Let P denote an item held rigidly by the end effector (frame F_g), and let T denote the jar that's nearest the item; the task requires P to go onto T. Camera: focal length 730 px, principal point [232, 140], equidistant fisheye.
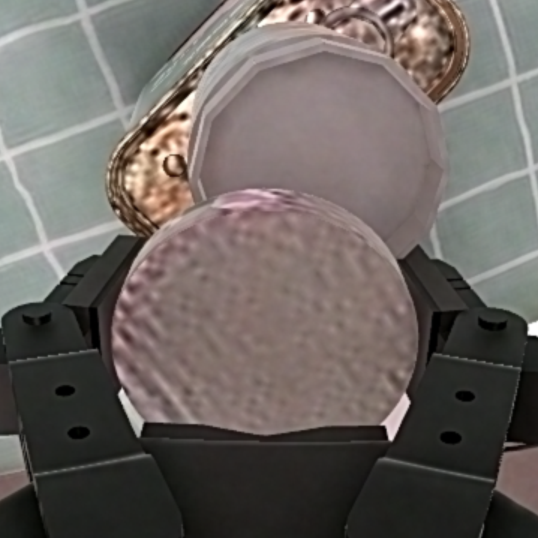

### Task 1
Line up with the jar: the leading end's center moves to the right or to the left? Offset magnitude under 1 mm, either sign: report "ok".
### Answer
right
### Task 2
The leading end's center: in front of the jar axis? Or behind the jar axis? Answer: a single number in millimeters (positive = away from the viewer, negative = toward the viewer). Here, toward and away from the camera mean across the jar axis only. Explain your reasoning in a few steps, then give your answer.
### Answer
Leading end at [264, 325], jar at [324, 176]
Gap along the axis ≈ 5.2 mm
Pushed straight on, it lands at [262, 312]
Its miss has a component of 107.1 px away from the viewer
Scale that way ≈ 4.82 px/mm
Offset = 107.1 / 4.82 = 22.2 mm
Answer: 22.2
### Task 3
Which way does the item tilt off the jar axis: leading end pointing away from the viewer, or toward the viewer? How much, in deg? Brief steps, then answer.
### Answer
Leading end at [264, 325]
10 mm back along its center line: [264, 352]
If it were straight, that would be at [270, 353]
The difference has a component of 2.1 px toward the viewer
At about 4.77 px/mm, that's 2.1 / 4.77 = 0.4 mm
Its rear end leans asin(0.4 / 10) = 2° that way, so its leading end points away from the viewer
Answer: 2 deg away
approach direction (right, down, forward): [-0.06, -0.26, 0.96]
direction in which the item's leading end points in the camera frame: [0.04, -0.25, 0.97]
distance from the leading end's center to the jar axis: 29.6 mm
